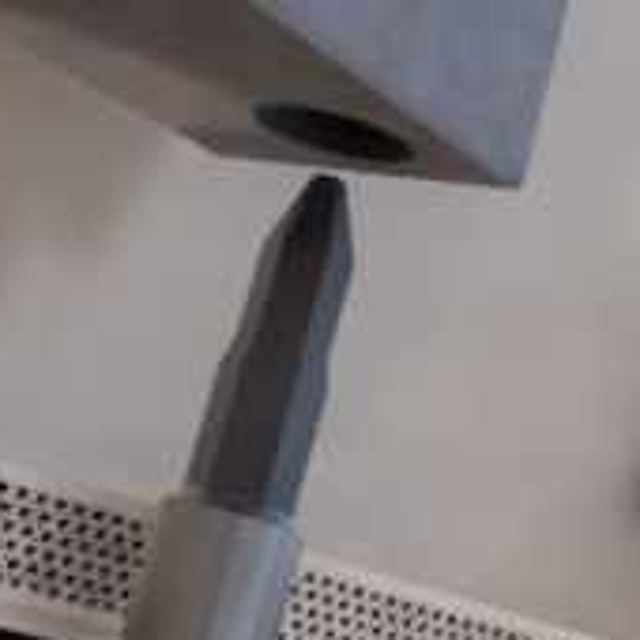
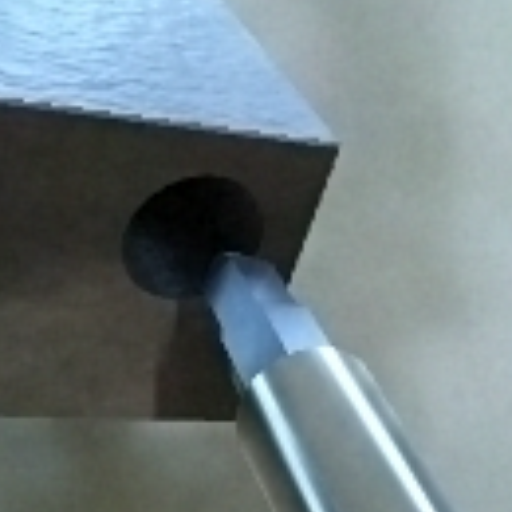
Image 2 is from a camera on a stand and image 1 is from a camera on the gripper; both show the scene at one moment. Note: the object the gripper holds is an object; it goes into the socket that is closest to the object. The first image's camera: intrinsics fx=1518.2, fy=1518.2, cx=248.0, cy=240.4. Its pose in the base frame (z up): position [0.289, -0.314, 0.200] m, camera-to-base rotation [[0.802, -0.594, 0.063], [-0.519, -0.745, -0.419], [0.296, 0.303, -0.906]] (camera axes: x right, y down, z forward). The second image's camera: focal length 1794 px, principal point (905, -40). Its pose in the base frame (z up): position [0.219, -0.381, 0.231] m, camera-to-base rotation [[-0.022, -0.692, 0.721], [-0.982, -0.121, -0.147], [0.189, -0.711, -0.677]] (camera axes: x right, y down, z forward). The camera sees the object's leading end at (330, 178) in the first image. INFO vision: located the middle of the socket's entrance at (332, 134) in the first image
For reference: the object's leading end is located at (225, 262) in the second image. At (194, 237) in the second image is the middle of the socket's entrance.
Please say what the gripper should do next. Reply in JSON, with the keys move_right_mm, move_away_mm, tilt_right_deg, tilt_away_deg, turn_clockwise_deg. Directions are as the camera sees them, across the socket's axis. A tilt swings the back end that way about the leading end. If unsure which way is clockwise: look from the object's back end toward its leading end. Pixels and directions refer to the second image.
{"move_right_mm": -0.9, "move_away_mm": -1.7, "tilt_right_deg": 2, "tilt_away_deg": 5, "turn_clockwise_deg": 0}
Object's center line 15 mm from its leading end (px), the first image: (264, 409)
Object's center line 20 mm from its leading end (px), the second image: (298, 396)
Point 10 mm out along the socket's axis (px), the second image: (236, 304)
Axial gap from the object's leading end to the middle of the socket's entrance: 2.4 mm
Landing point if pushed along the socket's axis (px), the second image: (215, 247)
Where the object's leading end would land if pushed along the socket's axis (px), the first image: (339, 142)
